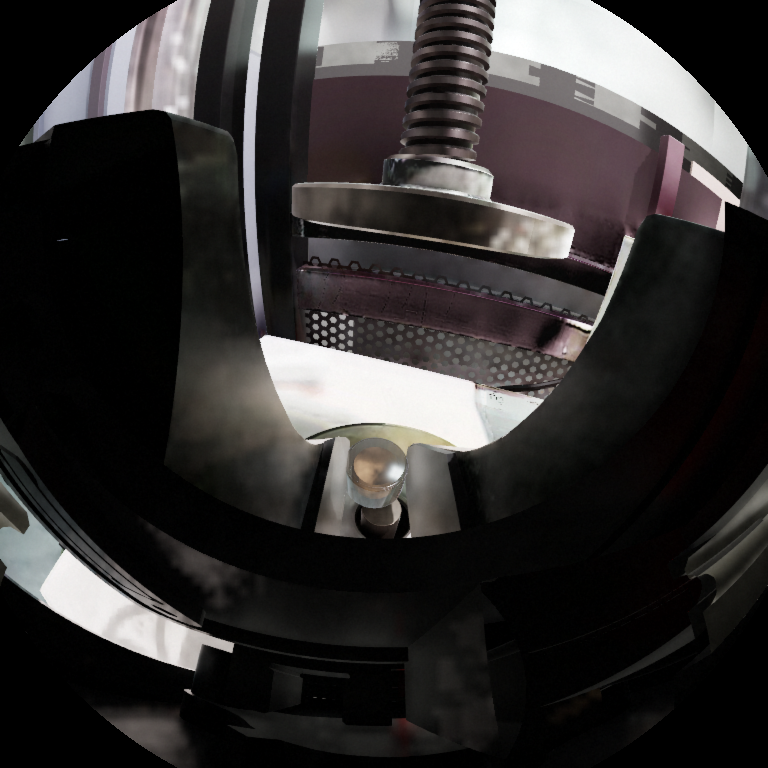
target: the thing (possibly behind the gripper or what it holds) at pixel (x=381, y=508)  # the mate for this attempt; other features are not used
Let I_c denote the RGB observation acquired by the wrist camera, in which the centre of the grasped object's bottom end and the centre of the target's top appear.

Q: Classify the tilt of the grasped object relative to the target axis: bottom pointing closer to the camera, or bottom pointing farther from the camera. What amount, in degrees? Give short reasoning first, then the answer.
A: If it were straight, the grasped object would be seen about 33° from end-on
It's seen about 28° from end-on
Its rear end leans 33 - 28 = 5° closer to the camera, so its bottom points farther from the camera
Final answer: farther, 5°
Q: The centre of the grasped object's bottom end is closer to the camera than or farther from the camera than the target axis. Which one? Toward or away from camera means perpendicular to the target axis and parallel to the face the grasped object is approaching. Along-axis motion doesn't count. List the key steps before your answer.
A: Bottom at (373, 482), target at (381, 508)
Gap along the axis ≈ 15.2 mm
Pushed straight on, it lands at (371, 499)
Its miss has a component of 6.9 px farther from the camera
Scale that way ≈ 1.85 px/mm
Offset = 6.9 / 1.85 = 3.7 mm
Final answer: farther
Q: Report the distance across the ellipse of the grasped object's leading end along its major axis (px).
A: 58 px
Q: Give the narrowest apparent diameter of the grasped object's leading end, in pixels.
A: 50 px
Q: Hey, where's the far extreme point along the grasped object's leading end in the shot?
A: (377, 458)
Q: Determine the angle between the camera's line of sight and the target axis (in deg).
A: 29°
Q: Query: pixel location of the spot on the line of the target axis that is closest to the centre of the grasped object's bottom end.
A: (384, 491)
